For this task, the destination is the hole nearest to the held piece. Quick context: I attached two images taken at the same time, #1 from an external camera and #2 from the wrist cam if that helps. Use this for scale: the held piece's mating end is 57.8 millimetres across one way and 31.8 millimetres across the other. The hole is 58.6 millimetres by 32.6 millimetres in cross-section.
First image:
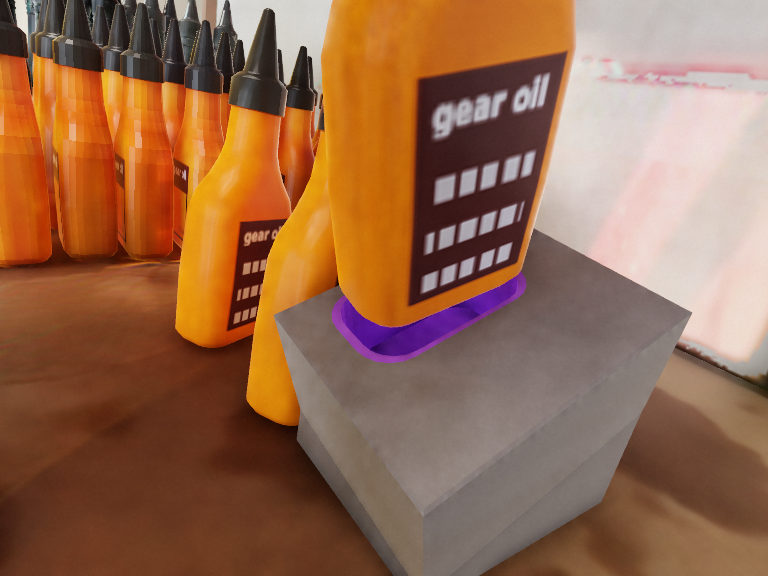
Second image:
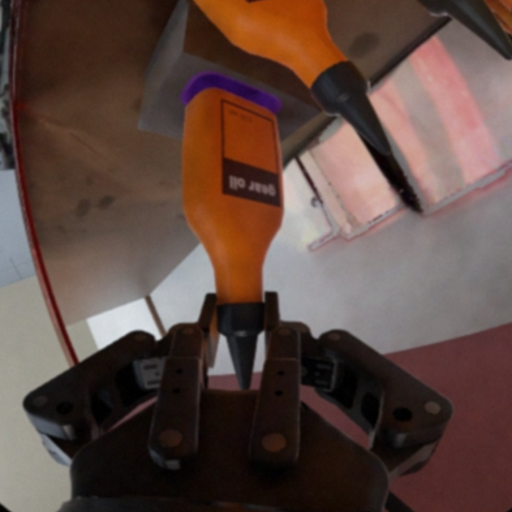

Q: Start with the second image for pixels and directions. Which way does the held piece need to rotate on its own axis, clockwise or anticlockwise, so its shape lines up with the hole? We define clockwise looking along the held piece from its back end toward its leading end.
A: Anticlockwise
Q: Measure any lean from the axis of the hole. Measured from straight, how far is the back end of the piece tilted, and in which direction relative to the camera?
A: 3.5°, away from the camera
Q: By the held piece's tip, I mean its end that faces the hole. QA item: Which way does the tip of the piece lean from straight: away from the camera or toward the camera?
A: The tip leans 3.5° toward the camera.
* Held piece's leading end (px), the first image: [431, 279]
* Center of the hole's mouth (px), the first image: [431, 295]
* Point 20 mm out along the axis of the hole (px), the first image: [431, 243]
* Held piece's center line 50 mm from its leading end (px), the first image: [445, 120]
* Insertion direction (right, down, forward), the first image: [0.05, 0.77, 0.64]
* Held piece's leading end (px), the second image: [232, 109]
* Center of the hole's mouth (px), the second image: [232, 101]
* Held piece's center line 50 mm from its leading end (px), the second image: [234, 182]
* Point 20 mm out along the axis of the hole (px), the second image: [233, 126]
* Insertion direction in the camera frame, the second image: [-0.07, -0.96, 0.27]
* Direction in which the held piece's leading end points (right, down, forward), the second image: [-0.06, -0.98, 0.21]
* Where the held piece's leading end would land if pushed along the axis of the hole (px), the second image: [231, 101]
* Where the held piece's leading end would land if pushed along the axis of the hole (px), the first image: [431, 296]
